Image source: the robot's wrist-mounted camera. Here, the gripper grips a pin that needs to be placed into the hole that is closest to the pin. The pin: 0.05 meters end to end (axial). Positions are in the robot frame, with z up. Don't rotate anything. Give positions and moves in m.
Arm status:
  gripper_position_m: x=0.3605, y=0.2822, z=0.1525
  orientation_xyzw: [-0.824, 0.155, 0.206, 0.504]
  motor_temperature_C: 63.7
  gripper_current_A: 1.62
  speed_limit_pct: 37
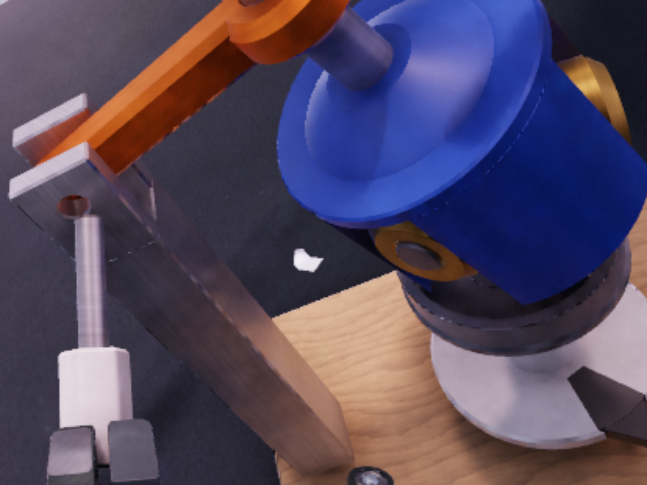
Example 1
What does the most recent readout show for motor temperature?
63.7 C
